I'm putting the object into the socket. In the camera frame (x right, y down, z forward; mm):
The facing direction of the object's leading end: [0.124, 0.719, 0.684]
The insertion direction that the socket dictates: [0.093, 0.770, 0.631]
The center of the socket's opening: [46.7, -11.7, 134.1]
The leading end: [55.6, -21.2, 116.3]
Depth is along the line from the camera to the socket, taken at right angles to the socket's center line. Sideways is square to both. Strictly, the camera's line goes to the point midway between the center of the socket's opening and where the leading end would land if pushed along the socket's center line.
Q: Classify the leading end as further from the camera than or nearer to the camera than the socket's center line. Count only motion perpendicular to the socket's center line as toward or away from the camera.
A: Nearer
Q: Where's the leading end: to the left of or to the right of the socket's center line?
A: Right
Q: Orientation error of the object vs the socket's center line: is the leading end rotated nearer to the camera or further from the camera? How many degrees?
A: Further, 4.5 deg
